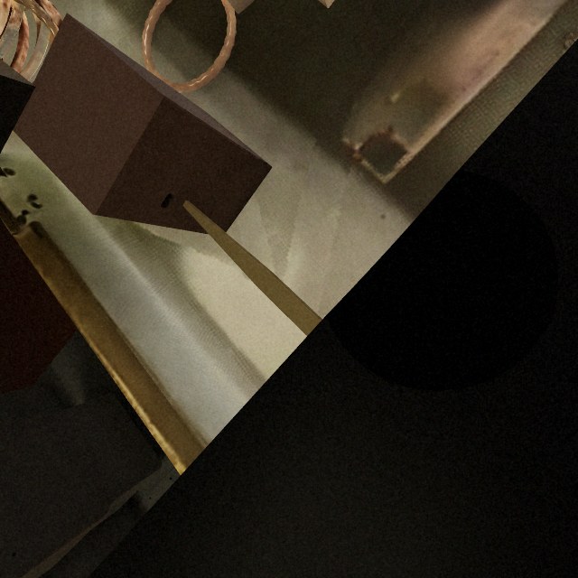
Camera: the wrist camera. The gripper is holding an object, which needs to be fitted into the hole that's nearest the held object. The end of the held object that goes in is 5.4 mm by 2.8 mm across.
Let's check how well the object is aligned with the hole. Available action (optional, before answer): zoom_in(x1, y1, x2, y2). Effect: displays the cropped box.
zoom_in(160, 160, 260, 260)
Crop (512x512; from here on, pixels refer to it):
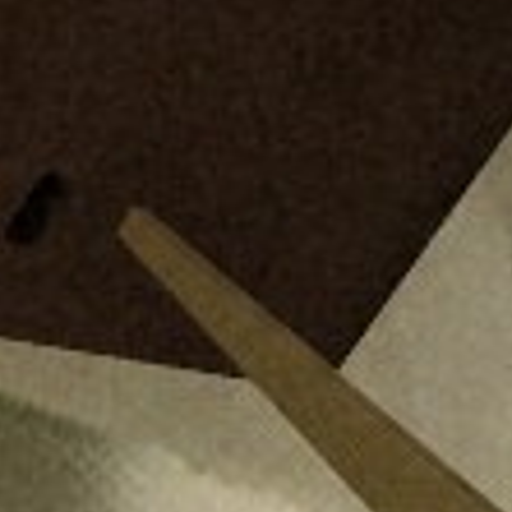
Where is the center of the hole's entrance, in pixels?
[39, 209]
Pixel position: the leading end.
[131, 221]
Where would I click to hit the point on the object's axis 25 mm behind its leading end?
[365, 446]
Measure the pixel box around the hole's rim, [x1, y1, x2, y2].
[5, 172, 72, 245]
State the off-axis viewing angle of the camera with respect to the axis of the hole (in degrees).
54 degrees
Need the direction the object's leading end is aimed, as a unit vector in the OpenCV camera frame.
[-0.71, -0.67, 0.23]
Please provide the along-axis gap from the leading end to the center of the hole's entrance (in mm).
8.4 mm
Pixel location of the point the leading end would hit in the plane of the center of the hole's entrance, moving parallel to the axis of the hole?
[58, 151]
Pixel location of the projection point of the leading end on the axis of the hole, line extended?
[111, 278]
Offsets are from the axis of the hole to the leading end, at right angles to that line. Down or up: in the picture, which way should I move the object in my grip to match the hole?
down
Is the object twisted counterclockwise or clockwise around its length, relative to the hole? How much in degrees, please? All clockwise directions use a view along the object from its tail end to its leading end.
Counterclockwise, 2 degrees
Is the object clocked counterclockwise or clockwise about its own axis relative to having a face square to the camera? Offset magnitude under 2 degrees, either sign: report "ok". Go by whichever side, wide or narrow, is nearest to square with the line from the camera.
Counterclockwise
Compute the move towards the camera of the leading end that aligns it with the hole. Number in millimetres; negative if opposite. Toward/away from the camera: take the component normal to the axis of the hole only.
-3.1
